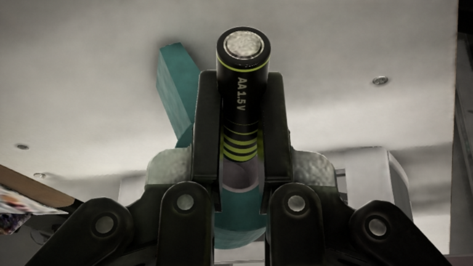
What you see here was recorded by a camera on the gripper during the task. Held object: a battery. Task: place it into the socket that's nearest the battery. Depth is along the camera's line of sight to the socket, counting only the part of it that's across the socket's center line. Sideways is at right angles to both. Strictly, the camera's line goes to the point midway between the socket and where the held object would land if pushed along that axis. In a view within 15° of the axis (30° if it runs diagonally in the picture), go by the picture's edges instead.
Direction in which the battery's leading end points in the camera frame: [-0.02, 0.55, 0.83]
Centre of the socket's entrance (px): [237, 166]

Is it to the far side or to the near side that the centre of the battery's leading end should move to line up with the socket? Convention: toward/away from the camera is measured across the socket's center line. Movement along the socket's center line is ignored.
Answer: Far side

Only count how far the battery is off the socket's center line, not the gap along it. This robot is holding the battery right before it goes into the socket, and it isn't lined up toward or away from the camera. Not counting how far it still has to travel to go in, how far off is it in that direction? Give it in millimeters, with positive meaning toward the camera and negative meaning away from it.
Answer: +1 mm
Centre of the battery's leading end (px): [238, 148]
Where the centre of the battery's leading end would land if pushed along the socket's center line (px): [229, 165]
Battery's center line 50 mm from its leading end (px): [243, 45]
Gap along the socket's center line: 17 mm

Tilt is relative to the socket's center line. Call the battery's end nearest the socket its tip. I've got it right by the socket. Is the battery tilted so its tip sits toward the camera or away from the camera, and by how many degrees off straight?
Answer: Tip toward the camera, 2°
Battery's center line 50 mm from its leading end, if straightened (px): [279, 67]
